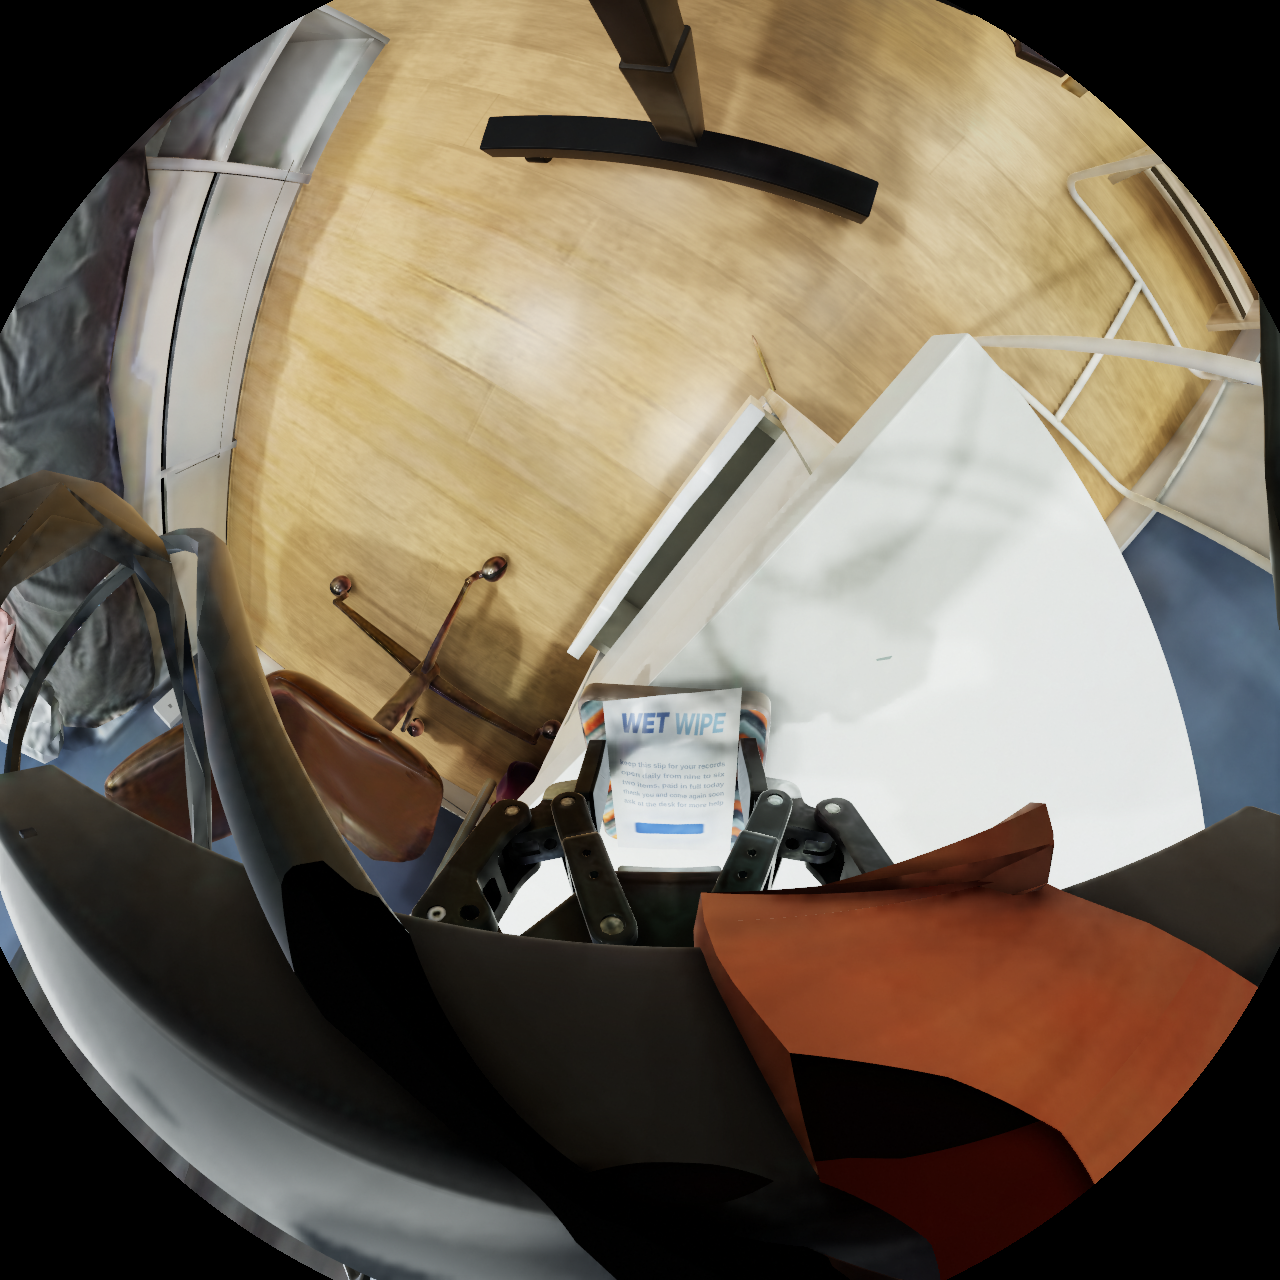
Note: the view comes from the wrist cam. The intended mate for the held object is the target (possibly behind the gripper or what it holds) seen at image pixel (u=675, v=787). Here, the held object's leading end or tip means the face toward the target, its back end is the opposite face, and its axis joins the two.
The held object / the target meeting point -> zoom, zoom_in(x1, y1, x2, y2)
zoom_in(450, 510, 890, 950)
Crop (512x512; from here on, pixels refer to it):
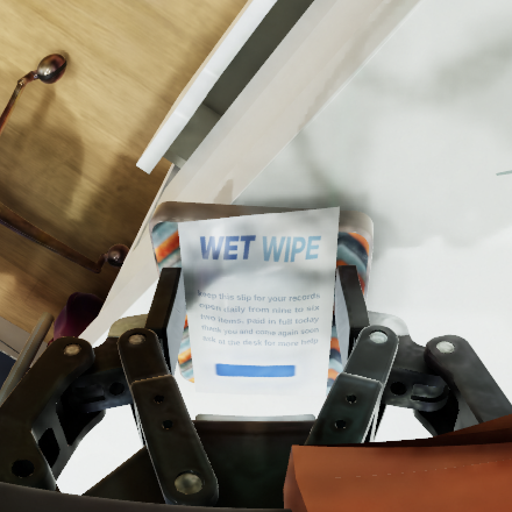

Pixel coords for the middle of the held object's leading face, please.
(259, 313)

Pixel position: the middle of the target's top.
(261, 322)

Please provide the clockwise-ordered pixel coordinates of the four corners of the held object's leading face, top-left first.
(176, 211), (338, 212), (326, 394), (195, 391)

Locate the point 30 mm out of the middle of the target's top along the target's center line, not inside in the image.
(249, 383)

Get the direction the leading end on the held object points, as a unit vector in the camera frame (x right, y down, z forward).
[0.11, -0.37, 0.92]

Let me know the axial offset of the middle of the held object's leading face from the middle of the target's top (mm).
10.1 mm

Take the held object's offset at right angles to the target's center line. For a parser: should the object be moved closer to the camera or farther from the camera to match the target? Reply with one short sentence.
It should be moved farther from the camera.

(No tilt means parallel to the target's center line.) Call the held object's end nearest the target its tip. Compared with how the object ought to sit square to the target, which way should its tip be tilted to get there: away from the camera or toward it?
Toward it

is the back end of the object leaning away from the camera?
no

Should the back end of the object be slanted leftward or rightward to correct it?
It should be slanted leftward.

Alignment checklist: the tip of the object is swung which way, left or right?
left

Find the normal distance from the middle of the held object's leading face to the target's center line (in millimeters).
16.9 mm
